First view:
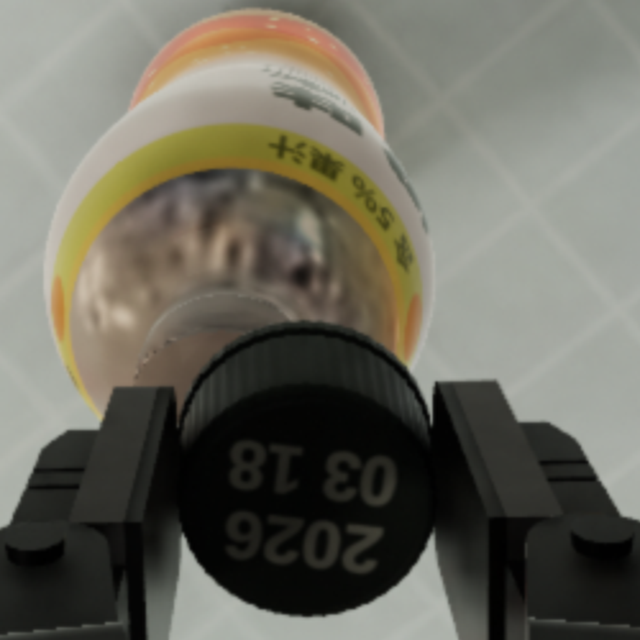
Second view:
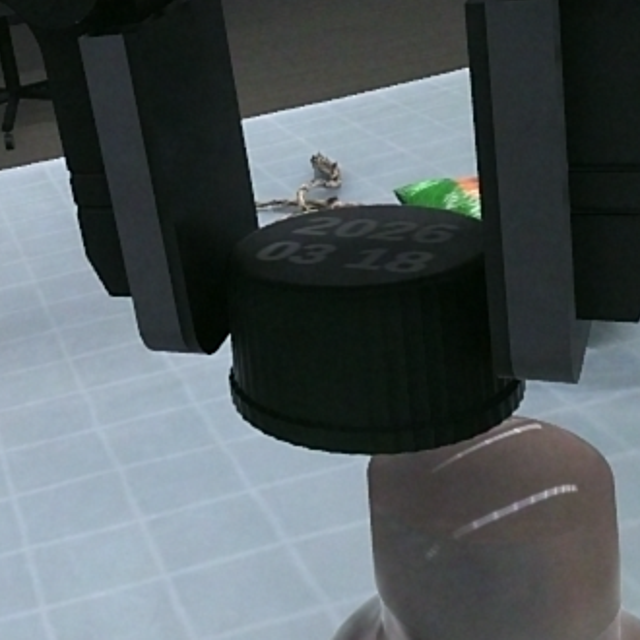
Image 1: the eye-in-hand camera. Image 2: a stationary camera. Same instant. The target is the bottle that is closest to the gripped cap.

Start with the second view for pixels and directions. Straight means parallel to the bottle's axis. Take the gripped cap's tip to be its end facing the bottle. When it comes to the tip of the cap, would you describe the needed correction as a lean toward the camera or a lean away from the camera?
Away
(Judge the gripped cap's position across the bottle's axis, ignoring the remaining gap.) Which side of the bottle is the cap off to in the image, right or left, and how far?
Left, 10.7 mm
